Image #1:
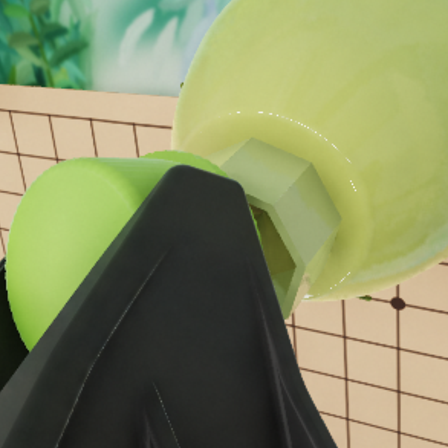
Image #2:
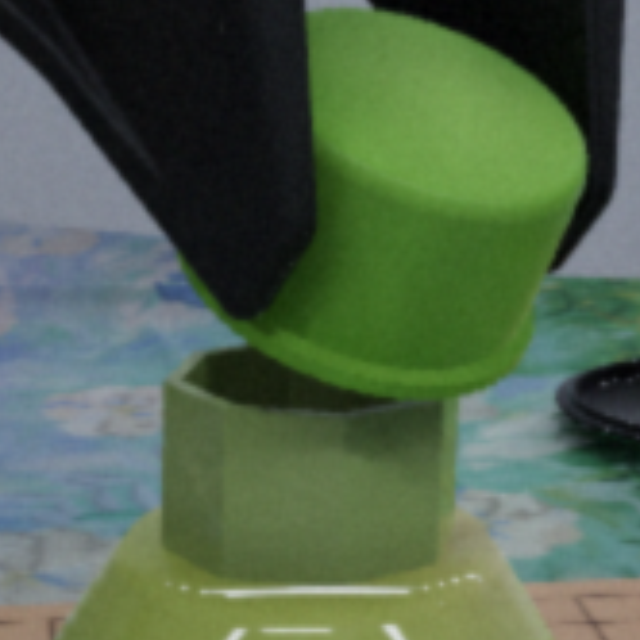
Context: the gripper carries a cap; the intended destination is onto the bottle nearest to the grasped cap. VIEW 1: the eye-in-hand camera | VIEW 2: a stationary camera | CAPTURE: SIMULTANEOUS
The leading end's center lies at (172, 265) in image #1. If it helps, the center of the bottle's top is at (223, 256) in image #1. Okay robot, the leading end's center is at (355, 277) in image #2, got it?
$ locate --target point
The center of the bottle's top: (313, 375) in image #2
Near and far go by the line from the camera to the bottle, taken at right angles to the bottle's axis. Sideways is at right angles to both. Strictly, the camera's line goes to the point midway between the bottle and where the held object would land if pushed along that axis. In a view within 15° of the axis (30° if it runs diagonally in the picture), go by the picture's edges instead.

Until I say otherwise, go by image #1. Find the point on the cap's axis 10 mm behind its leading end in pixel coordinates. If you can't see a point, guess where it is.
(123, 270)

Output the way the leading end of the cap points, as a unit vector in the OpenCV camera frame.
[0.70, 0.00, 0.71]

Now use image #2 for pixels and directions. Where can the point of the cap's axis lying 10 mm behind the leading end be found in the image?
(391, 186)

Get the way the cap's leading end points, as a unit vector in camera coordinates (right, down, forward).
[-0.37, 0.79, 0.49]

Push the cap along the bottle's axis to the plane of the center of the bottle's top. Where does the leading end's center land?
(351, 385)

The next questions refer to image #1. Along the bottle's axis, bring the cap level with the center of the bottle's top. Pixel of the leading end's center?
(203, 234)

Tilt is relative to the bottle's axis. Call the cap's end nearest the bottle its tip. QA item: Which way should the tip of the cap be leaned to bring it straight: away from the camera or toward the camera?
The tip should be leaned 8.8° toward the camera.

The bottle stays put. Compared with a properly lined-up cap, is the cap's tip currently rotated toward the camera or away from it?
The tip is rotated 8.8° away from the camera.

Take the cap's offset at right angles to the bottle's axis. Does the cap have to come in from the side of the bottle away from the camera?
No

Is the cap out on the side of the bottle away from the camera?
No

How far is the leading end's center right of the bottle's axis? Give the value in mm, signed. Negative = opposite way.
-4.5

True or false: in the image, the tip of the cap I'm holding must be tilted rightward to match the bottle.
False

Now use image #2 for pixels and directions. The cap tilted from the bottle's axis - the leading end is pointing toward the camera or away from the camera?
away

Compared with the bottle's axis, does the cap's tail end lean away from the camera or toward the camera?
toward
